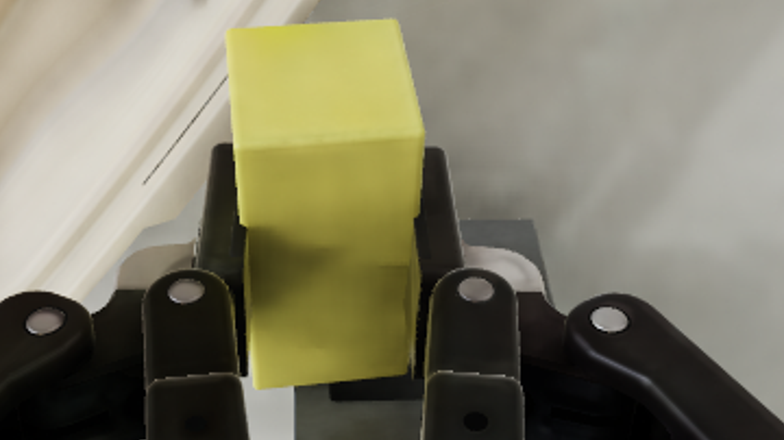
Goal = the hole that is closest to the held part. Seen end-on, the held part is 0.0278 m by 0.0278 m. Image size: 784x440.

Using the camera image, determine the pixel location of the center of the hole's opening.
(405, 340)
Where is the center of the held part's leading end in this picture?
(323, 323)
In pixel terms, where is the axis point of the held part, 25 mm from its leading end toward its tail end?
(322, 233)
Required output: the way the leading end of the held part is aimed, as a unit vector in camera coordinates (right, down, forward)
[-0.05, 0.71, 0.70]
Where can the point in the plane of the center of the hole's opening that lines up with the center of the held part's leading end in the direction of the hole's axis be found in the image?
(323, 332)
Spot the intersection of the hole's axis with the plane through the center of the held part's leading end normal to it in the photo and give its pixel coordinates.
(406, 331)
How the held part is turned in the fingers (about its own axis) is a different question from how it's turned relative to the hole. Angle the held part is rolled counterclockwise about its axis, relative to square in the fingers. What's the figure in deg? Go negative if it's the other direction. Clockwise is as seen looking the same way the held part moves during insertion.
6
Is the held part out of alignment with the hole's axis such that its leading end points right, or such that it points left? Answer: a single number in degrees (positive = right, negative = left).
0
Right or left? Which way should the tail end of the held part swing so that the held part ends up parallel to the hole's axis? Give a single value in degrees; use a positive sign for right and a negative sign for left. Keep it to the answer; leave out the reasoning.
0
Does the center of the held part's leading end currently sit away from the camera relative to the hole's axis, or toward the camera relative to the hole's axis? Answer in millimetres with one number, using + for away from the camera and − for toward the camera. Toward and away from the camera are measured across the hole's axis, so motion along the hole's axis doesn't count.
1.4
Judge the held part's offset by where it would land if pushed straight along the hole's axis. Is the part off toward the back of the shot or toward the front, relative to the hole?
Toward the back
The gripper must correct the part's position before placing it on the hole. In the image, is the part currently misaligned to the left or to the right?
To the left
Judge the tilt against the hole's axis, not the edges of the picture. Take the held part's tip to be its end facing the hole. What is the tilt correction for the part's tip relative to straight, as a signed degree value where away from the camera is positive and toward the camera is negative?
-7°
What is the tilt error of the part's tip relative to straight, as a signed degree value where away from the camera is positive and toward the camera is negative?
+7°
